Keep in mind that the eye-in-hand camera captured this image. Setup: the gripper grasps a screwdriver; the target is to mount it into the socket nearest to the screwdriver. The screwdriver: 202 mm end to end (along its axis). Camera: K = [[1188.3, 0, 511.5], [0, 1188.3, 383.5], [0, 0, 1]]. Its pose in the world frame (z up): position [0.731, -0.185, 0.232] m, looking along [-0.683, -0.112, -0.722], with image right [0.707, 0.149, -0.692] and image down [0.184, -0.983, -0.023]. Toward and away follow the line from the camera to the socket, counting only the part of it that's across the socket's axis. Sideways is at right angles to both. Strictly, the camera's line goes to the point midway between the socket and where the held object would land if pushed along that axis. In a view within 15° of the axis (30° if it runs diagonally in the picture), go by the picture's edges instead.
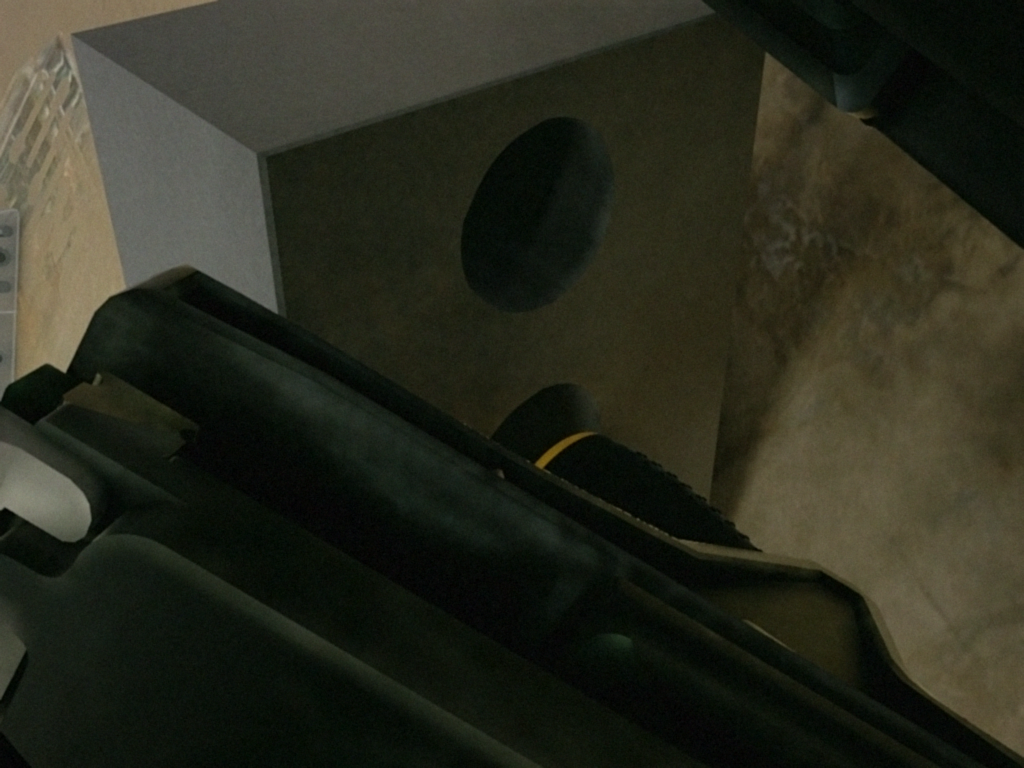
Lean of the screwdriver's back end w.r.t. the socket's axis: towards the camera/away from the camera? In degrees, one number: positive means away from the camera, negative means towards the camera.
10
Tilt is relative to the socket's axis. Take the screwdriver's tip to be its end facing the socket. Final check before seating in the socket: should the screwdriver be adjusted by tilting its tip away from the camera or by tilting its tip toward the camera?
It should be adjusted by tilting its tip 10° away from the camera.
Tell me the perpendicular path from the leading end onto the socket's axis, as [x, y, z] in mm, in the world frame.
[0.0, -0.1, 0.3]
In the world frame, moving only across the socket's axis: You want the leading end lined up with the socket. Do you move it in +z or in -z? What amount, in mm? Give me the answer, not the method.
+z, 0.3 mm
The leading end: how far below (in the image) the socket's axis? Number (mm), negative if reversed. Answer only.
-0.3
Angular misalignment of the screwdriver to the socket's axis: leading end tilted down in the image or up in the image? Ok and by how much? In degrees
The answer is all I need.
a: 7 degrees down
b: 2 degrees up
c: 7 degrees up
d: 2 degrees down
c
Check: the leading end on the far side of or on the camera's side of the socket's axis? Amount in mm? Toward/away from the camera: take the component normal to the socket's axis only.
Far side, 0.2 mm
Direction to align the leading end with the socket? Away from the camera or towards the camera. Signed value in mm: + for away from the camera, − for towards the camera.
-0.2
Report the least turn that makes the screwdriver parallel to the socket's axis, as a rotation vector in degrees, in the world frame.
[-2, -6, 10]
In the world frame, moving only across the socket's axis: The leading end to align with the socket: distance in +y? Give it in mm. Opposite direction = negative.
-0.1
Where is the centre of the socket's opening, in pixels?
x=539, y=463
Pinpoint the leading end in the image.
x=549, y=468
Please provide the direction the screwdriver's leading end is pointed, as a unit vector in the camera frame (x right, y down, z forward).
[-0.64, -0.60, 0.48]
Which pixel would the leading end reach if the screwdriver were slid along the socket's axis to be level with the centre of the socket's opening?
x=541, y=462
